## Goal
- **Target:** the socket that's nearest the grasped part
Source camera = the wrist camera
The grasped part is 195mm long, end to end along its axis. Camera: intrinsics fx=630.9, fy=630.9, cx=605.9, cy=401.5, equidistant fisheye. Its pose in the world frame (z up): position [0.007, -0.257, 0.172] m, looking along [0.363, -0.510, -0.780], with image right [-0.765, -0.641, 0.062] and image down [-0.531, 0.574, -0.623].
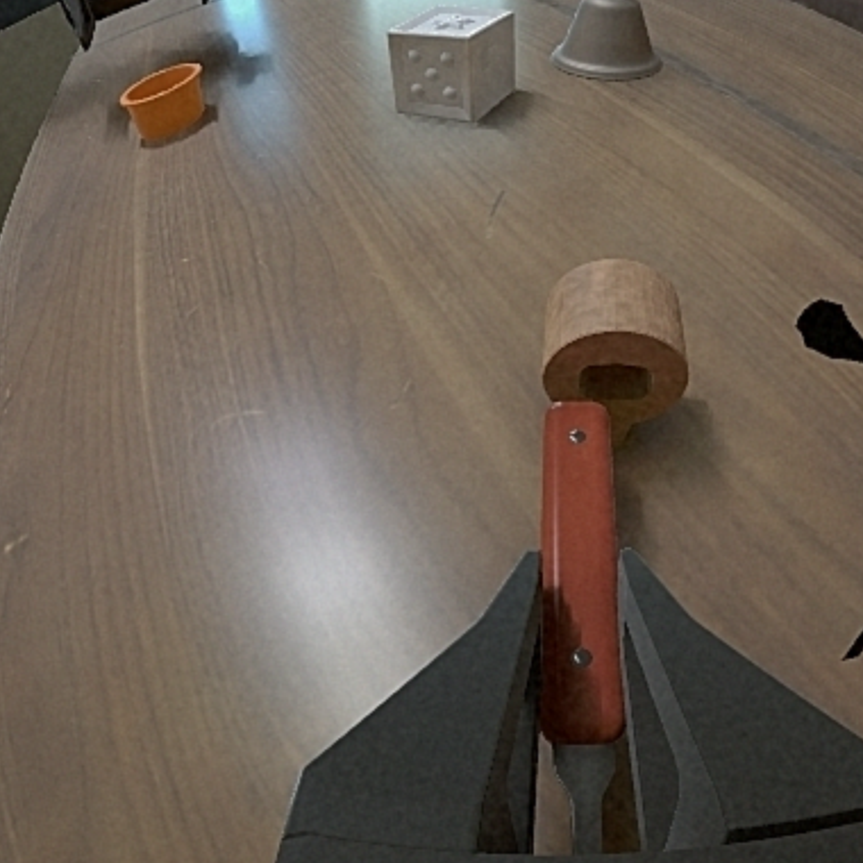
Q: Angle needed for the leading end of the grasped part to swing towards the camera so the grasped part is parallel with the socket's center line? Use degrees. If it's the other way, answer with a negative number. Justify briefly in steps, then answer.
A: If it were straight, the grasped part would be seen about 52° from end-on
It's seen about 49° from end-on
Its tail end leans 52 - 49 = 3° towards the camera, so its leading end points away from the camera
Answer: 3
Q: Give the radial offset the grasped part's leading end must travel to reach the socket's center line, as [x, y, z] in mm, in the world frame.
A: [-7.8, -6.8, 3.8]
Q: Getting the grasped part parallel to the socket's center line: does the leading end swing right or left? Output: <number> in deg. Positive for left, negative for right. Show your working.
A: Leading end at [576, 408]
50 mm back along its center line: [578, 579]
If it were straight, that would be at [574, 584]
The difference has a component of 4.6 px right
At about 4.5 px/mm, that's 4.6 / 4.5 = 1.0 mm
Its tail end leans asin(1.0 / 50) = 1° that way, so its leading end points left
Answer: -1
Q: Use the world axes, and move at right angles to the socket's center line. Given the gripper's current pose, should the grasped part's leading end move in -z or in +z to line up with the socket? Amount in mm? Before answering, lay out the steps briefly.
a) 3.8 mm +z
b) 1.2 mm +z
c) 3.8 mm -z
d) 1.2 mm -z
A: Move right ≈ 10.5 mm, along [-0.75, -0.65, 0.06]
Move away from the camera ≈ -3.2 mm, along [-0.04, -0.04, -1.00]
z: 10.5 × 0.06 + -3.2 × -1.0 = 3.8 mm
Answer: a
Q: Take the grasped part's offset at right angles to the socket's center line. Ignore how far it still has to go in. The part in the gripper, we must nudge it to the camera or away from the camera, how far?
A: To the camera, 3.2 mm.
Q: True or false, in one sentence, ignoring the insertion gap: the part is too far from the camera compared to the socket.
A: True, it is too far from the camera.
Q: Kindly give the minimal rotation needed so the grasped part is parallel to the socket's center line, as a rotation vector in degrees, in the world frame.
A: [-2, -2, -1]
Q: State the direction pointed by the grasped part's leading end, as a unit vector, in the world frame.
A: [0.67, -0.74, -0.06]
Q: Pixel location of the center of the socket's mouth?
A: [615, 382]
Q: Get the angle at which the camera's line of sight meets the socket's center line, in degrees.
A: 50°
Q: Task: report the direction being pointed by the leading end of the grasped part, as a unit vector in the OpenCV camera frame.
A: [-0.04, -0.75, 0.67]
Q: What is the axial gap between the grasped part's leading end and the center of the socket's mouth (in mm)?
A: 6.4 mm
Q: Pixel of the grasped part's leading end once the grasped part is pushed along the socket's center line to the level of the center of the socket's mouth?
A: [576, 390]
